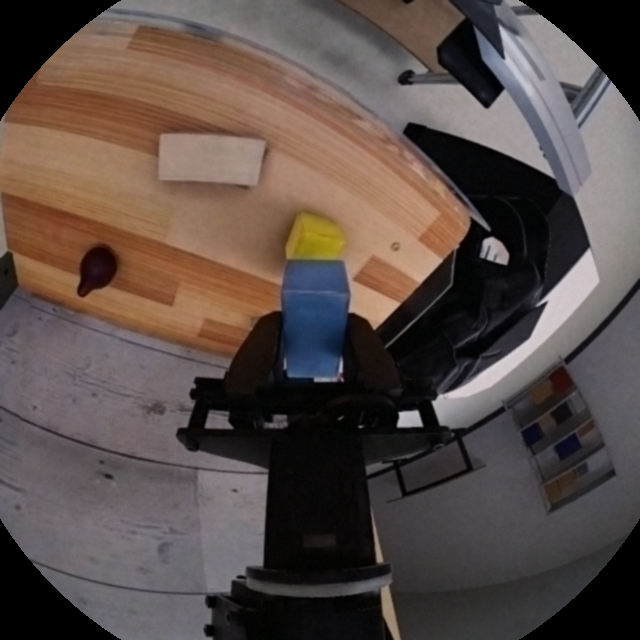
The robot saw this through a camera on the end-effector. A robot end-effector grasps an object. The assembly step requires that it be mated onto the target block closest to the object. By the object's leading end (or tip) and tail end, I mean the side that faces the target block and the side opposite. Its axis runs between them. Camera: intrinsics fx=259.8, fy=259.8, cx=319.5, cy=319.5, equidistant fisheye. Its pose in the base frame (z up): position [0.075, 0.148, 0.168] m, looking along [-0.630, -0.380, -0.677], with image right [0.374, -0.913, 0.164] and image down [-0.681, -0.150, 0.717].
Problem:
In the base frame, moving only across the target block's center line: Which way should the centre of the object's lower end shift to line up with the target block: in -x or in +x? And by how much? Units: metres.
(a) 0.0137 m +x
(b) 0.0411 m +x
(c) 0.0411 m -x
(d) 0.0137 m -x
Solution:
a
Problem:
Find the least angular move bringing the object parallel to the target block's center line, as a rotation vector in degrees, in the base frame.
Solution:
[9, -1, 0]
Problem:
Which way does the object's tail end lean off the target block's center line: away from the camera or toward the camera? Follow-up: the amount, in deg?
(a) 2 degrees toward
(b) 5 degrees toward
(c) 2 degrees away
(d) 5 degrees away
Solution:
b
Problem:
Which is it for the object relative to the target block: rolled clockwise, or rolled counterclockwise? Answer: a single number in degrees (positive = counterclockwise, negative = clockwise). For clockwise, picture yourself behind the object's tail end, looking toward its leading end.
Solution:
19
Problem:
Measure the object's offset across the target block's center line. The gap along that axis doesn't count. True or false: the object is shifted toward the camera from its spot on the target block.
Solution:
False
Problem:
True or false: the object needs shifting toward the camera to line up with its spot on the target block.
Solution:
True
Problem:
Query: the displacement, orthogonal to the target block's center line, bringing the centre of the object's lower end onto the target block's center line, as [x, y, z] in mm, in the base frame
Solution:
[13.7, -2.3, 0.0]
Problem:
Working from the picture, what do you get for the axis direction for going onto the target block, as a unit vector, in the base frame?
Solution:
[0.00, 0.00, -1.00]
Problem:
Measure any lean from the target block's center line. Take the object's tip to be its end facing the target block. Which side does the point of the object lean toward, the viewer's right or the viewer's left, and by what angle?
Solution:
The viewer's right, 7°
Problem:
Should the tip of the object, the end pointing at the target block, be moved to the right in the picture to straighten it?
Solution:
No
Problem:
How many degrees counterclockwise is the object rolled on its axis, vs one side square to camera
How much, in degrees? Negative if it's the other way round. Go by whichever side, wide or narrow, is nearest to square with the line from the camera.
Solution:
-2
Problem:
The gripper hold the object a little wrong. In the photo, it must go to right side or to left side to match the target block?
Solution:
Right side
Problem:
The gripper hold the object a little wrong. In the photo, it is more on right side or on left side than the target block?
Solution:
Left side
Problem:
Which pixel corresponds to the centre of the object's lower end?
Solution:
(313, 305)
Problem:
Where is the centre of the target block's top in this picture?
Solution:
(317, 255)
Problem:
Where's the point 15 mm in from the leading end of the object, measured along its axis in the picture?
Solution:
(313, 323)
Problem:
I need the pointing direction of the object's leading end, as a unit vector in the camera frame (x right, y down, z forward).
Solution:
[-0.03, -0.68, 0.73]
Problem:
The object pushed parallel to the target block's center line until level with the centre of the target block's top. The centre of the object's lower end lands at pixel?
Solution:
(306, 271)
